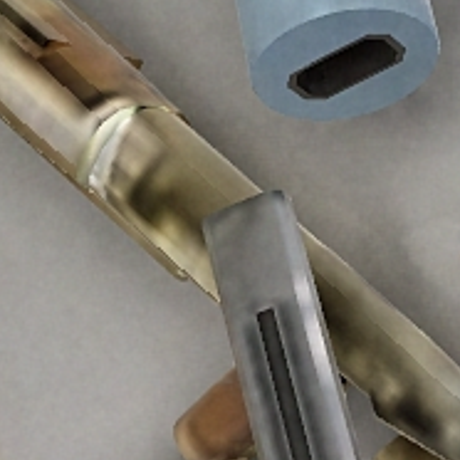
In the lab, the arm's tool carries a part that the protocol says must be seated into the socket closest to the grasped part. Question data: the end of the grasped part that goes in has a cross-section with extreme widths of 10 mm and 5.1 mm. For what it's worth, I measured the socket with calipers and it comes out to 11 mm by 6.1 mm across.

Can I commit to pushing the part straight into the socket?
Not yet. Tilt the part's rear end 4 degrees left, pivoting on its leading end. Turn it 11 degrees counterclockwise, as seen from its rear end. Shift the part 1.35 cm right and 1.18 cm to the near side. Then guide it straight in.

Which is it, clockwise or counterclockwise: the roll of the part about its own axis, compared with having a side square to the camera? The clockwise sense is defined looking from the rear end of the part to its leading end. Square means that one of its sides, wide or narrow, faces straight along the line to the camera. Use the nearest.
counterclockwise
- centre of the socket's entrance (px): (345, 67)
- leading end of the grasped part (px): (246, 210)
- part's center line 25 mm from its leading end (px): (299, 419)
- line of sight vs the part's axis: 63 degrees
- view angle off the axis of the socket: 57 degrees
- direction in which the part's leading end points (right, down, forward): [-0.25, -0.90, 0.36]

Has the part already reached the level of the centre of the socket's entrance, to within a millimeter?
no
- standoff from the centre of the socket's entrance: 0.81 cm
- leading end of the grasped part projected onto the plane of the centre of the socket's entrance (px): (235, 148)
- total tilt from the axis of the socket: 4 degrees
